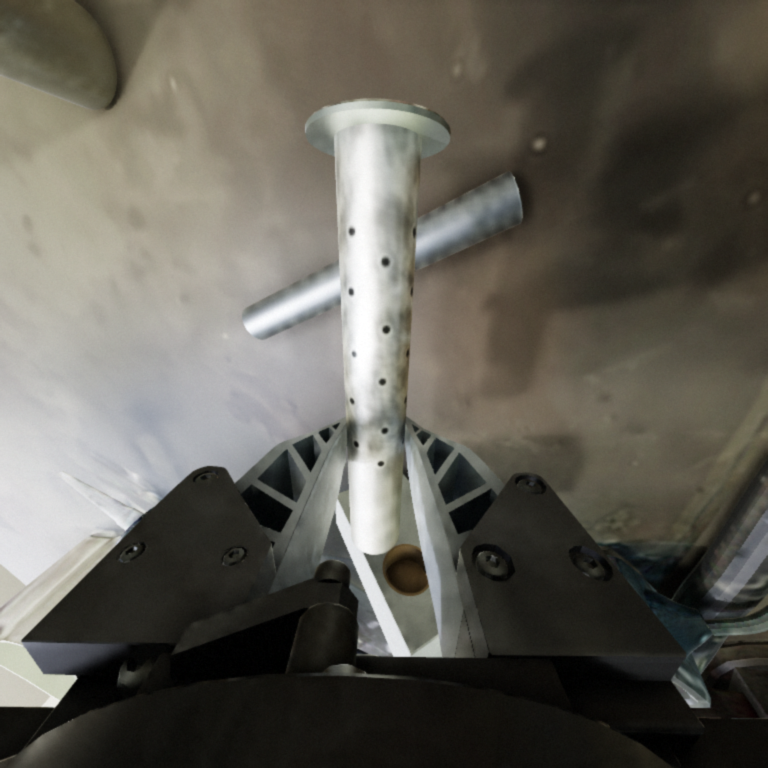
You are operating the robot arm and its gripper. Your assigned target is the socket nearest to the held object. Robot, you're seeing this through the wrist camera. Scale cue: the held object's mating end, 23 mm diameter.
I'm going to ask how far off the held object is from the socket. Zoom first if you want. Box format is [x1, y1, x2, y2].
[260, 400, 550, 690]
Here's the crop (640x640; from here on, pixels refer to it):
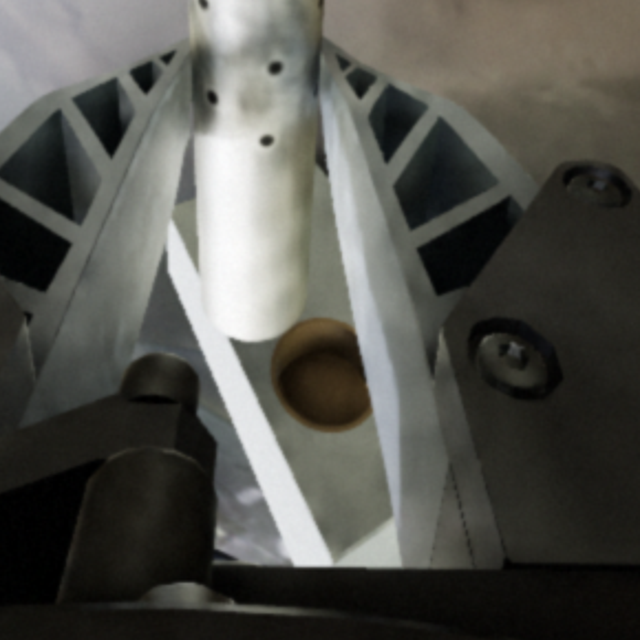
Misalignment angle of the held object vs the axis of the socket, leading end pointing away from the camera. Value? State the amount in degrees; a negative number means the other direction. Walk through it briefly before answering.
If it were straight, the held object would be seen about 36° from end-on
It's seen about 38° from end-on
Its rear end leans 38 - 36 = 2° farther from the camera, so its leading end points closer to the camera
Answer: -2
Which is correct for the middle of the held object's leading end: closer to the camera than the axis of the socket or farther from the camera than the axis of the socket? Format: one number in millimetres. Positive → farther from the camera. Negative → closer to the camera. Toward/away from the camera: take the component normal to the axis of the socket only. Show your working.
Leading end at [254, 291], socket at [326, 370]
Gap along the axis ≈ 35.2 mm
Pushed straight in, it lands at [250, 388]
Its miss has a component of 28.1 px closer to the camera
Scale that way ≈ 4.2 px/mm
Offset = 28.1 / 4.2 = 6.7 mm
Answer: -6.7
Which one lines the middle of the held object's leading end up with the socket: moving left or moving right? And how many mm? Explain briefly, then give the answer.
Leading end at [254, 291], socket at [326, 370]
Gap along the axis ≈ 35.2 mm
Pushed straight in, it lands at [250, 388]
Its miss has a component of 74.2 px left
Scale that way ≈ 4.09 px/mm
Offset = 74.2 / 4.09 = 18.1 mm
Answer: right, 18.1 mm
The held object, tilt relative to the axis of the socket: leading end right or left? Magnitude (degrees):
right, 1°
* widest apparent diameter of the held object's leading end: 106 px
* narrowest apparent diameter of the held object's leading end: 94 px
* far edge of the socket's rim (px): [327, 322]
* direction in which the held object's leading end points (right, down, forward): [-0.02, 0.91, 0.41]
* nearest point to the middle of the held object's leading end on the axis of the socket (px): [338, 274]
